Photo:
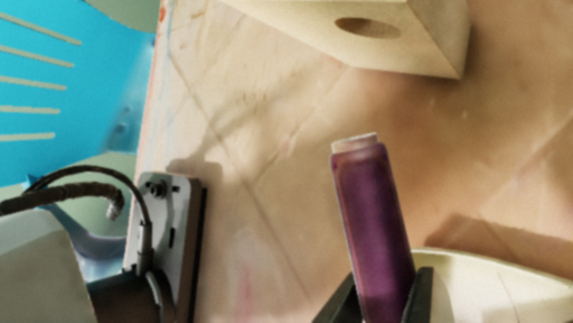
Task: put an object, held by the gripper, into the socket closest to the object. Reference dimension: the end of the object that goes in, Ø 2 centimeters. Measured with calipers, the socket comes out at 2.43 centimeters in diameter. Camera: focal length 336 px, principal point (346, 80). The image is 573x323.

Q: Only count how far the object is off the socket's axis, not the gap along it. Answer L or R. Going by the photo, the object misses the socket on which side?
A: R
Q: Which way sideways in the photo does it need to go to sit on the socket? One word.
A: left
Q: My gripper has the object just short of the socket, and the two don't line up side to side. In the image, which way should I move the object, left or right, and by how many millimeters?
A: Left, 2 mm
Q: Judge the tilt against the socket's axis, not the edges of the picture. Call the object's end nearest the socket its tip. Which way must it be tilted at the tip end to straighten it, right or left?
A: right
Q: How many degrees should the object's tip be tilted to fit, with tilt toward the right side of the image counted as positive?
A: 24°
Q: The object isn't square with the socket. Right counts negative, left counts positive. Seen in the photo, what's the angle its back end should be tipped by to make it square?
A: 24°
